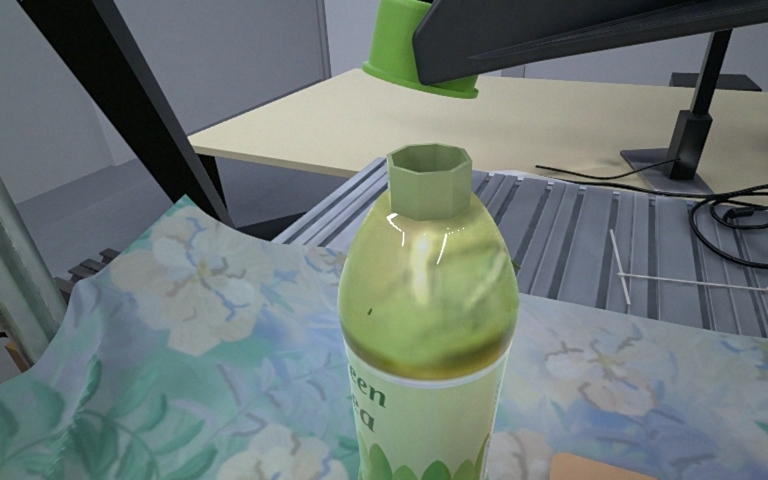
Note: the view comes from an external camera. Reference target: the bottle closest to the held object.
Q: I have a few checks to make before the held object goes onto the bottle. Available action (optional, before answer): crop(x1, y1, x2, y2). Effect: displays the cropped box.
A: crop(320, 30, 520, 230)
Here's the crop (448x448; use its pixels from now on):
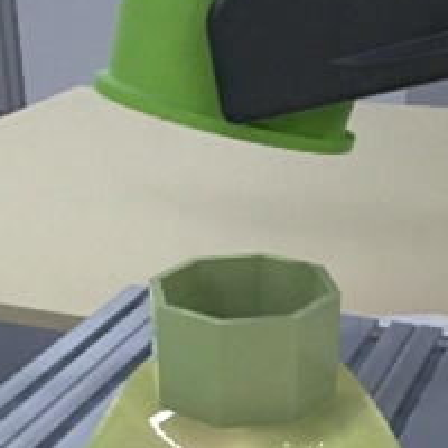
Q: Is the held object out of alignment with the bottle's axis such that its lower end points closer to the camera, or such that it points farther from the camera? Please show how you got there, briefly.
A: If it were straight, the held object would be seen about 77° from end-on
It's seen about 83° from end-on
Its tail end leans 83 - 77 = 6° farther from the camera, so its lower end points closer to the camera
=> Closer
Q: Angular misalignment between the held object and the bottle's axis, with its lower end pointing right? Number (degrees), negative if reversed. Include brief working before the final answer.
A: Lower end at (222, 117)
10 mm back along its center line: (243, 32)
If it were straight, that would be at (222, 31)
The difference has a component of 20.8 px right
At about 8.31 px/mm, that's 20.8 / 8.31 = 2.5 mm
Its tail end leans asin(2.5 / 10) = 14° that way, so its lower end points left
=> -14
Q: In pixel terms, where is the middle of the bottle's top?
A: (242, 285)
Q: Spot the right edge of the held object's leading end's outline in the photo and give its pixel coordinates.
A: (351, 148)
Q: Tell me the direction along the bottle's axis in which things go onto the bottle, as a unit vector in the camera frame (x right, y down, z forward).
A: [0.04, 0.85, 0.52]
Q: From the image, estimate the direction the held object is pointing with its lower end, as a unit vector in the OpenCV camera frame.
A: [-0.21, 0.87, 0.44]
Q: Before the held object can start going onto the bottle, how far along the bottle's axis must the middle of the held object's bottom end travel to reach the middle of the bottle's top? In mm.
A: 22.7 mm
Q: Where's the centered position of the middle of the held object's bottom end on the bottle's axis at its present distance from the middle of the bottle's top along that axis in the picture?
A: (243, 115)
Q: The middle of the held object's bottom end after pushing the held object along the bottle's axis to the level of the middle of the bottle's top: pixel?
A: (223, 287)
